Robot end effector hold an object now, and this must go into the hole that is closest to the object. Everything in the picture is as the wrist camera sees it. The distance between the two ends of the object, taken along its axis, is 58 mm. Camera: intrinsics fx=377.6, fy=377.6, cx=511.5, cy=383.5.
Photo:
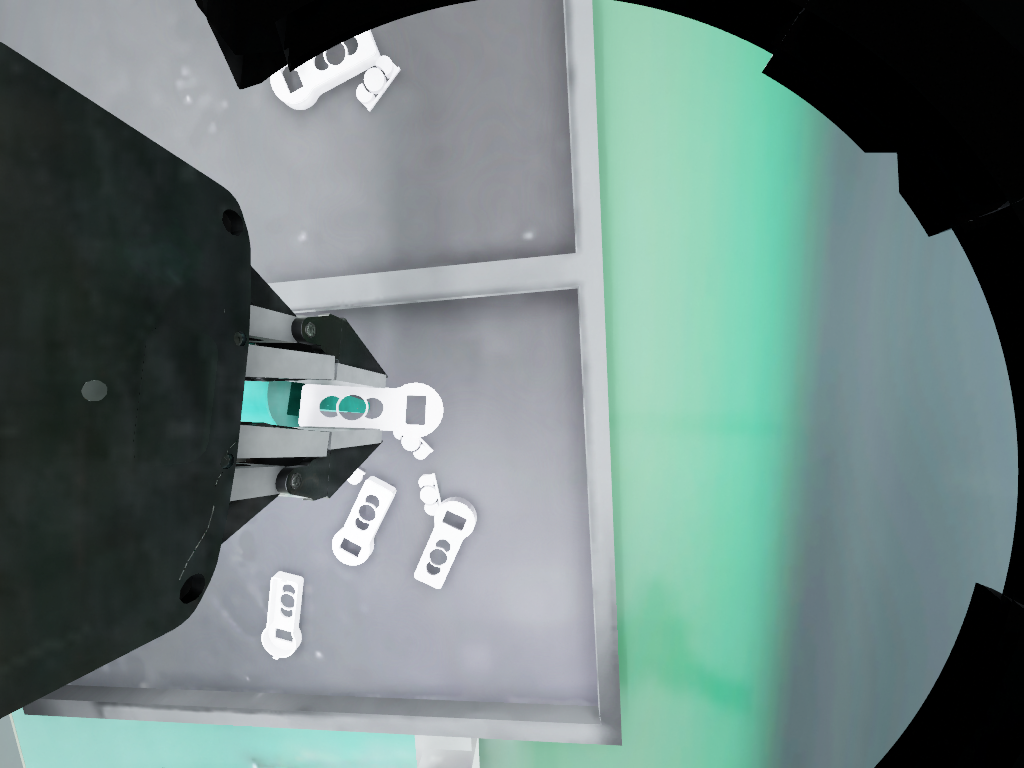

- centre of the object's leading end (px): x=302, y=406
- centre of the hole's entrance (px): x=297, y=392
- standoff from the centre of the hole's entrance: 3.2 mm
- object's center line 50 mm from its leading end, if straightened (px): x=417, y=411
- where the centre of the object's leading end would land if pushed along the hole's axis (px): x=295, y=405
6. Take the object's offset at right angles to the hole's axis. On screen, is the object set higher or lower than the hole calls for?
lower
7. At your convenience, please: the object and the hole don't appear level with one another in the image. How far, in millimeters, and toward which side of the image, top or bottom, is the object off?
Toward the bottom, 5.4 mm
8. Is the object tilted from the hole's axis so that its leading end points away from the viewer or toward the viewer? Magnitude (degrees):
toward, 22°
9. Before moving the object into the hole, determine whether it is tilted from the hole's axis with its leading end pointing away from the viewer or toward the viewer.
toward
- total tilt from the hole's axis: 22°
